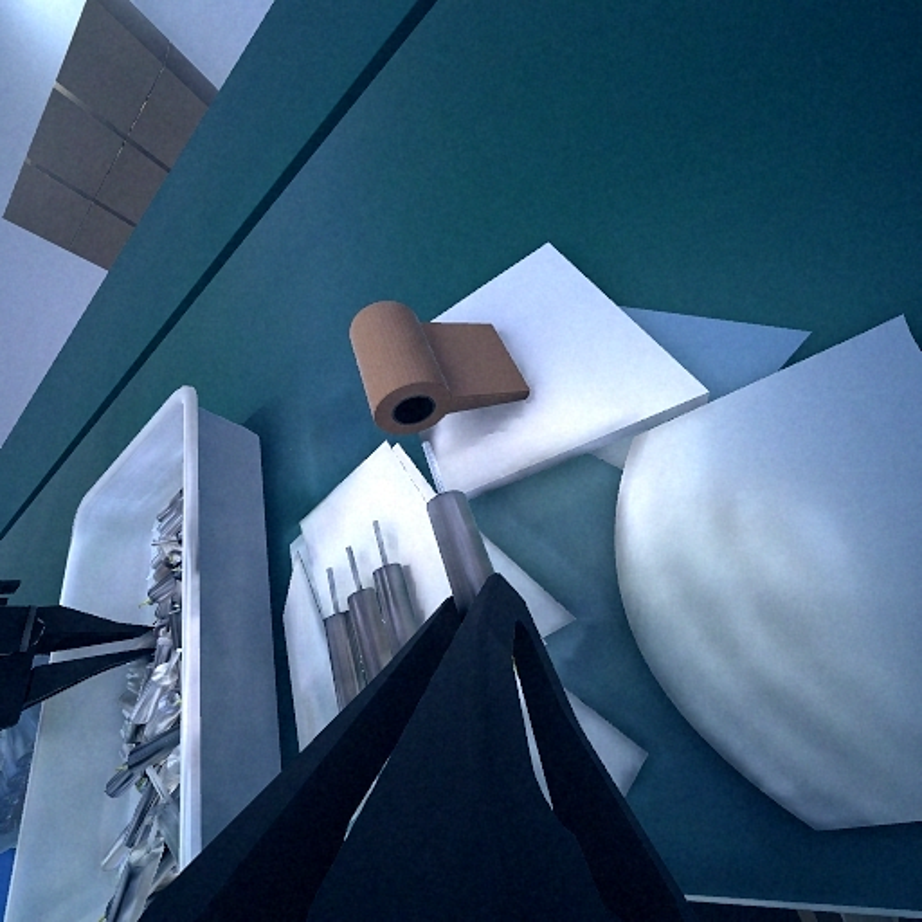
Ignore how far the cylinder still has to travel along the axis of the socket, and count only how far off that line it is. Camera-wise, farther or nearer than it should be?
Farther
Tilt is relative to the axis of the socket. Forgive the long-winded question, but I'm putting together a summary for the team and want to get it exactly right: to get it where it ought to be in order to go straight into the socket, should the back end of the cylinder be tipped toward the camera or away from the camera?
Away
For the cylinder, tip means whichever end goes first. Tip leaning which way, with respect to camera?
Away from the camera.
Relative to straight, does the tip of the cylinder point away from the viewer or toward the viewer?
away
